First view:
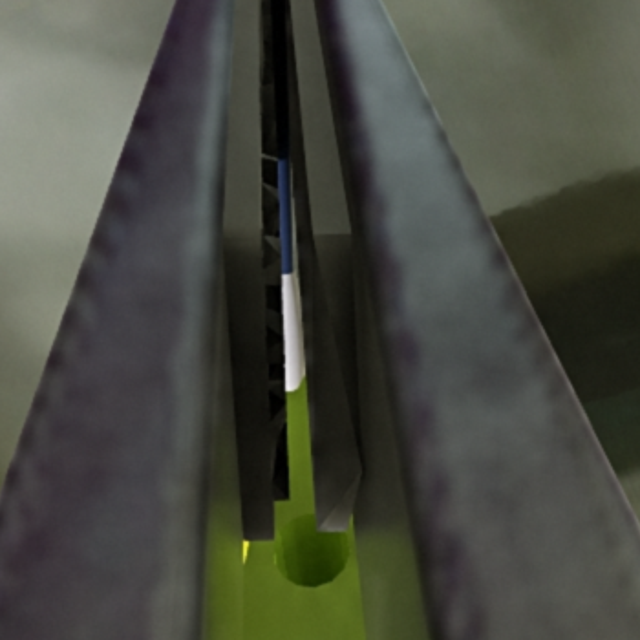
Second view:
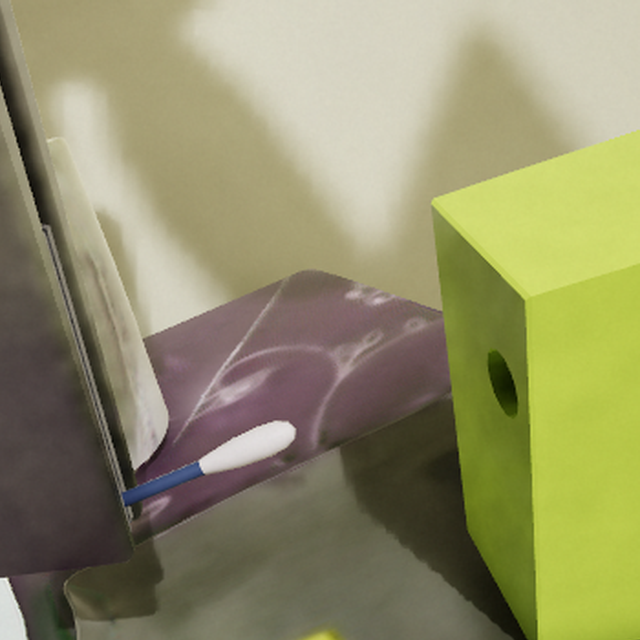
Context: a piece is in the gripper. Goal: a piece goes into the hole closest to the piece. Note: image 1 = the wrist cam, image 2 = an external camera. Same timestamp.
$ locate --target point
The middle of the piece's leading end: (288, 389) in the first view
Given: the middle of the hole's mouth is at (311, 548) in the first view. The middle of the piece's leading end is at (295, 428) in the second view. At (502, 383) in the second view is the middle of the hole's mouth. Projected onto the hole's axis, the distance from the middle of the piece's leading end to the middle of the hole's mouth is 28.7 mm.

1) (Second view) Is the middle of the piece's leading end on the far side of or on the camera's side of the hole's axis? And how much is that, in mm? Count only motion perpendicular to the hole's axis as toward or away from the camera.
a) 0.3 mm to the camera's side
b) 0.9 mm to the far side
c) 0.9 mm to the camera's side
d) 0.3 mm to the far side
c
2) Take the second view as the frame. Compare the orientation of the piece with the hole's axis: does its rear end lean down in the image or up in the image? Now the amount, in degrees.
Down, 7 degrees
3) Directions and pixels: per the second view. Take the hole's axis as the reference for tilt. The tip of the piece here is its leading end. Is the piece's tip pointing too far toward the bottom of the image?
No
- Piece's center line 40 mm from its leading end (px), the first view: (276, 55)
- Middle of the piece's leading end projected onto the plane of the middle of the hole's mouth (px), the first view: (313, 564)
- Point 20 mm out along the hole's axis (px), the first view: (294, 431)
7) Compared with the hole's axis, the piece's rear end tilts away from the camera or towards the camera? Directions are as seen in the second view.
Away
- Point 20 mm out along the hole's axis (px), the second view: (358, 424)
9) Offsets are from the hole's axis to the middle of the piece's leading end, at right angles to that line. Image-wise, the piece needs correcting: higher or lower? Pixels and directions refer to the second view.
Lower
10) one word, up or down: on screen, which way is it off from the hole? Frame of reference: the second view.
up
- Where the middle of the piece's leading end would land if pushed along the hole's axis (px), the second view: (499, 369)
